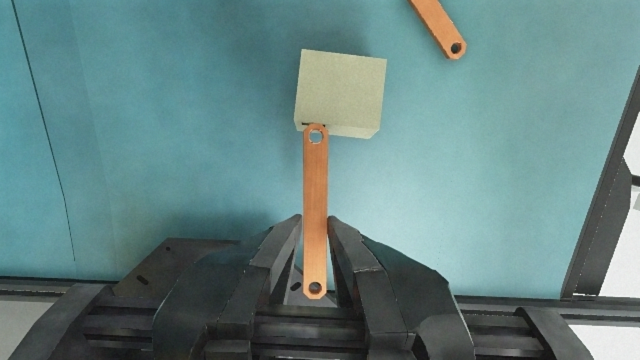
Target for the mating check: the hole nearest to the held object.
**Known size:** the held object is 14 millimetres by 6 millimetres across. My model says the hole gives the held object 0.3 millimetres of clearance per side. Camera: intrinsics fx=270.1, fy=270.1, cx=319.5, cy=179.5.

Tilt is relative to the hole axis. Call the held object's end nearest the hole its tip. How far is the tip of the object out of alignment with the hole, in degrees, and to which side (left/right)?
6 degrees, left

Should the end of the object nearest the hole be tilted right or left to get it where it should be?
right

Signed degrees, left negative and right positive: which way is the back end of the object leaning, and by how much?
+6°

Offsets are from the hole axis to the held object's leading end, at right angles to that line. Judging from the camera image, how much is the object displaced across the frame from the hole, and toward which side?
1.4 mm toward the right

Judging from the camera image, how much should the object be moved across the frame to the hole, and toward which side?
1.4 mm toward the left

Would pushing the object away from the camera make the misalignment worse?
No

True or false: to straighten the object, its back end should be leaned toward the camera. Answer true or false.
true

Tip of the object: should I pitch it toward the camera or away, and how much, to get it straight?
Away, 8°

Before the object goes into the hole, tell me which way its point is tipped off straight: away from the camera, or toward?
Toward
